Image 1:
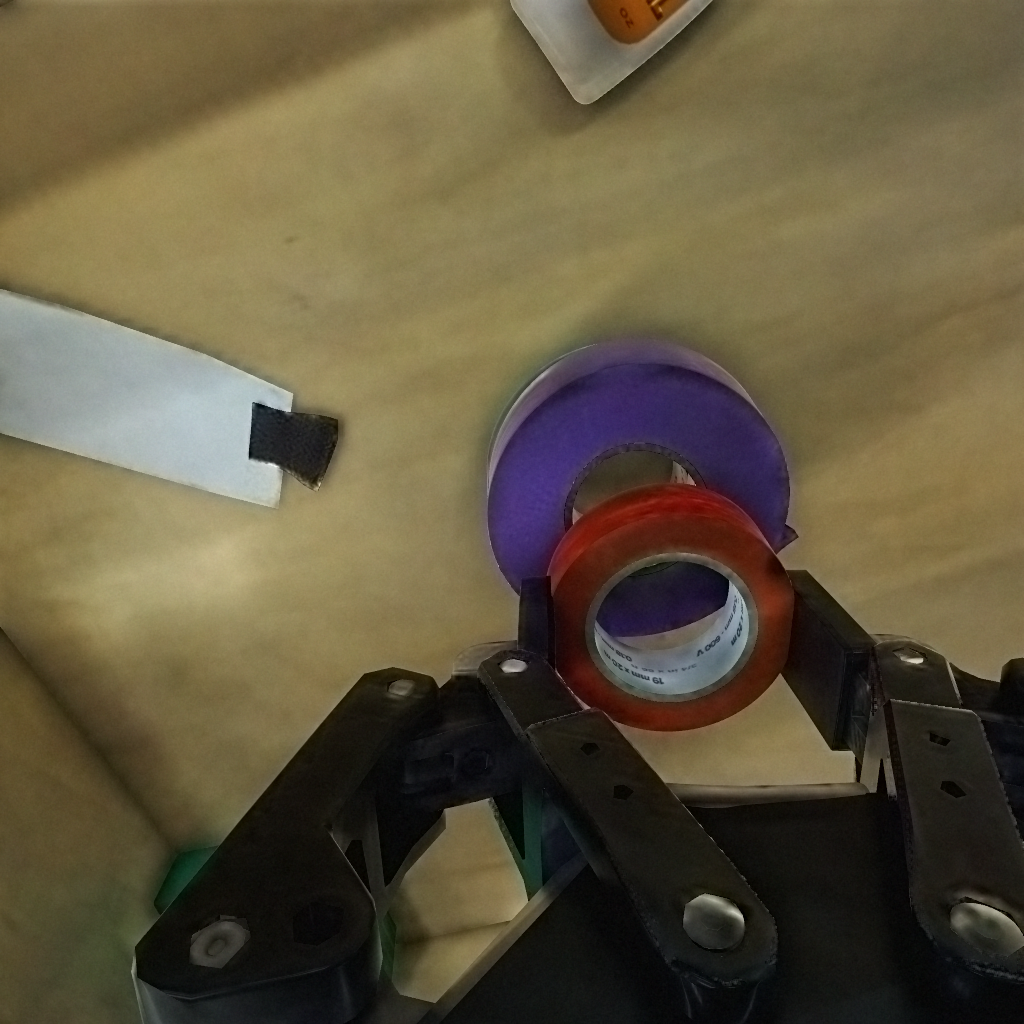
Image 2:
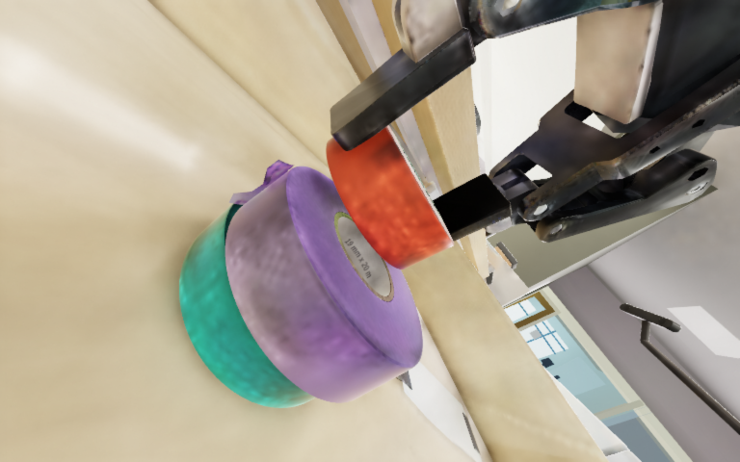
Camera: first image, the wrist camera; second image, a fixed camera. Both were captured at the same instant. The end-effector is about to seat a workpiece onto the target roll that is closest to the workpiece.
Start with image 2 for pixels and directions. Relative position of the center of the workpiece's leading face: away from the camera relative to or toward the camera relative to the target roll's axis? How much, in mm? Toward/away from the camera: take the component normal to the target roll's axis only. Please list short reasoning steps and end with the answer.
Image 2: leading end at (371, 205), target roll at (367, 253)
Image 1: leading end at (658, 589), target roll at (635, 514)
Let g be the gap along the axis, d the offset away from image 2's camera, and s the offset downward in image 2
s ≈ -13.4 mm
In image 2 it looks 10.8 mm out along the axis: 0.96 g + 0.29 d + 0.03 s = 10.8
In image 1 it looks -0.3 mm across the axis (right is positive): -0.85 d - 0.52 s = -0.3
Solving: g = 9.1 mm, d = 8.6 mm
Answer: 8.6 mm away
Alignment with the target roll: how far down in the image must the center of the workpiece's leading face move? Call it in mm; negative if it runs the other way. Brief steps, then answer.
Leading end at (371, 205), target roll at (367, 253)
Gap along the axis ≈ 9.0 mm
Pushed straight on, it lands at (352, 218)
Its miss has a component of 37.2 px up in the image
Scale that way ≈ 2.78 px/mm
Offset = 37.2 / 2.78 = 13.4 mm
Answer: 13.4
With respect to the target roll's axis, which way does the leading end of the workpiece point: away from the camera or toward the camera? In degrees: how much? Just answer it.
5° away
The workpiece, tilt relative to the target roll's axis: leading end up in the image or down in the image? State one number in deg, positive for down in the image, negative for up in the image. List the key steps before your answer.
Leading end at (371, 205)
10 mm back along its center line: (395, 191)
If it were straight, that would be at (394, 189)
The difference has a component of 2.0 px down in the image
At about 2.8 px/mm, that's 2.0 / 2.8 = 0.7 mm
Its tail end leans asin(0.7 / 10) = 4° that way, so its leading end points up in the image
Answer: -4
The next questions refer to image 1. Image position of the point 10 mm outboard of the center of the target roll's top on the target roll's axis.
(641, 533)
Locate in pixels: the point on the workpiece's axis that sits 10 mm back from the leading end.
(665, 608)
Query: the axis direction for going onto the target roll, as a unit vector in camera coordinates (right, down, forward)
[0.02, -0.43, 0.90]
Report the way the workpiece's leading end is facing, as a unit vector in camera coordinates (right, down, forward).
[0.03, -0.33, 0.94]
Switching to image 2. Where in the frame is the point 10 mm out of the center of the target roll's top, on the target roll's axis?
(391, 237)
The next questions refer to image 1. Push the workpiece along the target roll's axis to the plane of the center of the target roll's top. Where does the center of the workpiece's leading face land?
(652, 569)
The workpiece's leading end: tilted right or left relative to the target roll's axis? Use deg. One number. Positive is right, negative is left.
-2
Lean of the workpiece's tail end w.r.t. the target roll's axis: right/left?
right
